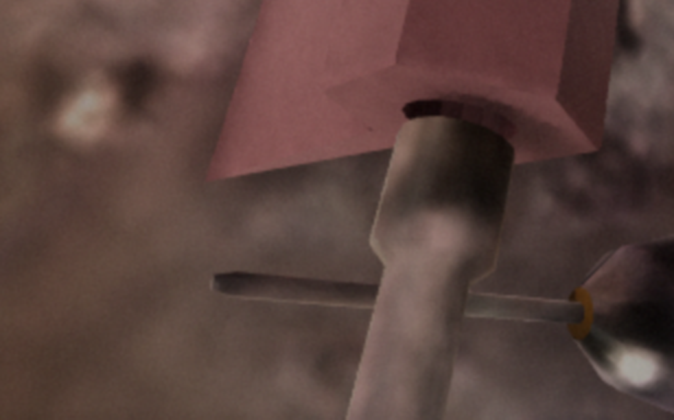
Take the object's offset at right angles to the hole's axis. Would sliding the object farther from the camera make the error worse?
No
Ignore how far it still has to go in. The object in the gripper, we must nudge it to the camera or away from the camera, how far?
Away from the camera, 4.6 mm.
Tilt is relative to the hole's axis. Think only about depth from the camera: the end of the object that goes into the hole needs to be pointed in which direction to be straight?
Toward the camera
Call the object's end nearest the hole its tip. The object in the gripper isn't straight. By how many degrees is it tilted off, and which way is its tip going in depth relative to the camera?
9°, tip away from the camera
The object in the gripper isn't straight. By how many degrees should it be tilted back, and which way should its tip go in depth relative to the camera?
9°, tip toward the camera
